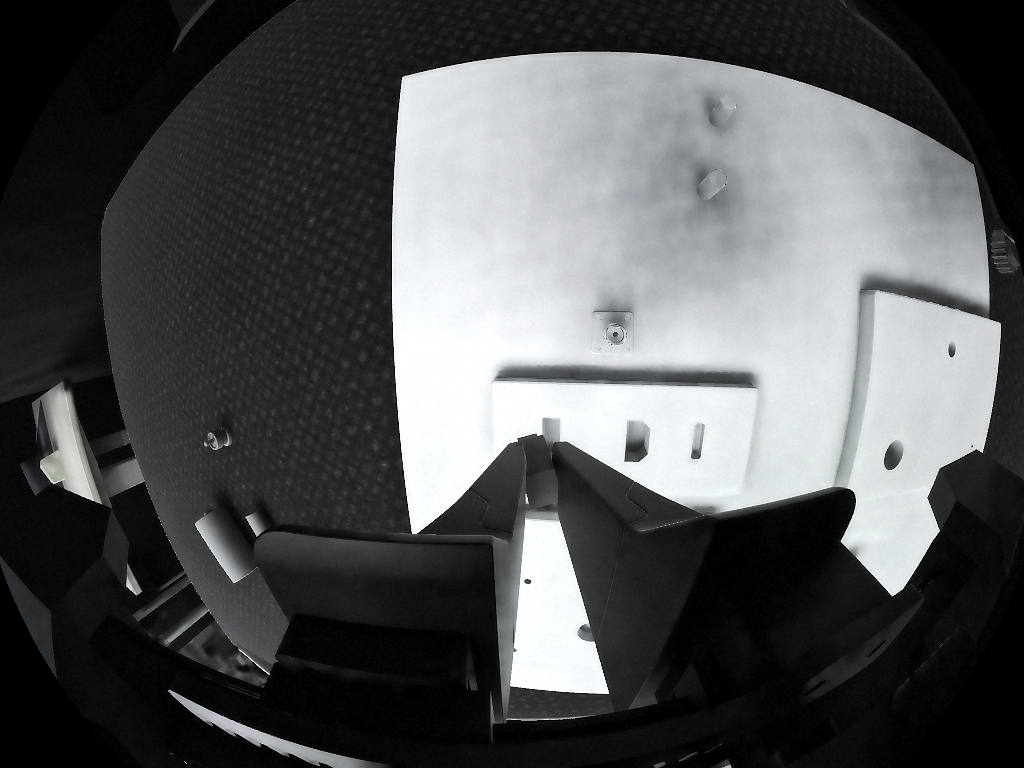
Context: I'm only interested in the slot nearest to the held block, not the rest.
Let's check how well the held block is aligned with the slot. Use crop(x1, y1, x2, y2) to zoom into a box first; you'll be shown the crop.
crop(470, 360, 630, 520)
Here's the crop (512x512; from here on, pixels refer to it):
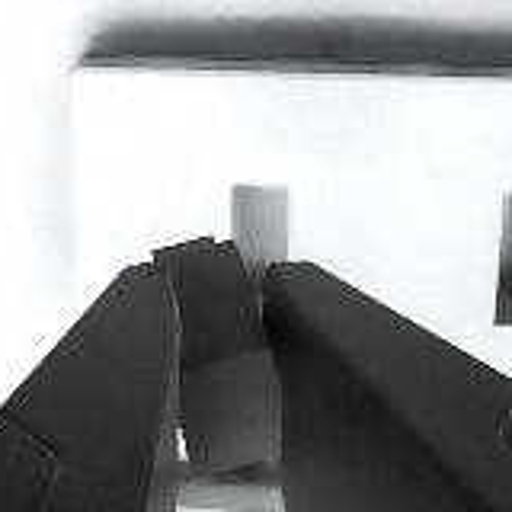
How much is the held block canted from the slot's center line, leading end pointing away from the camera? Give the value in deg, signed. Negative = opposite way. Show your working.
Leading end at (202, 325)
20 mm back along its center line: (224, 391)
If it were straight, that would be at (172, 410)
The difference has a component of 30.9 px nearer to the camera
At about 9.98 px/mm, that's 30.9 / 9.98 = 3.1 mm
Its rear end leans asin(3.1 / 20) = 9° that way, so its leading end points further from the camera
Answer: 9
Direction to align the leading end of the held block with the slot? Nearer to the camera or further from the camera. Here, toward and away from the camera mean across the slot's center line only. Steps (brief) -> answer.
Leading end at (202, 325), slot at (259, 254)
Gap along the axis ≈ 36.2 mm
Pushed straight in, it lands at (239, 220)
Its miss has a component of 27.3 px nearer to the camera
Scale that way ≈ 7.1 px/mm
Offset = 27.3 / 7.1 = 3.8 mm
Answer: Further
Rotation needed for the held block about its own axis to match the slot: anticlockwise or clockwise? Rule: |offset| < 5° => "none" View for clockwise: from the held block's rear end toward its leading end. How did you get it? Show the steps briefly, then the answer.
Across its leading end, its midline runs from (172, 333) to (233, 317)
Matched to the slot, that would run from (171, 325) to (234, 324)
So it's rolled about 15° anticlockwise
Answer: Clockwise
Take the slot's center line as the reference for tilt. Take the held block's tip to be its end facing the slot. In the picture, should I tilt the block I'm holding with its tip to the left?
No
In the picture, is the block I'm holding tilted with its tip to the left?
Yes
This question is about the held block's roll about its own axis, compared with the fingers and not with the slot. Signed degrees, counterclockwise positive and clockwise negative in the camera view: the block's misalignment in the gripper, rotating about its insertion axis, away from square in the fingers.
14°
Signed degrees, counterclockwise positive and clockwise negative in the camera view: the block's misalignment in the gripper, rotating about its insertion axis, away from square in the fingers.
14°
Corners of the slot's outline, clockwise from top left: (232, 183), (289, 185), (285, 323), (229, 321)
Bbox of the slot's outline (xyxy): [229, 183, 289, 323]
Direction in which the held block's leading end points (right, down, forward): [-0.04, -0.09, 1.00]
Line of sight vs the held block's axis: 18°
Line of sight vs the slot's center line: 20°
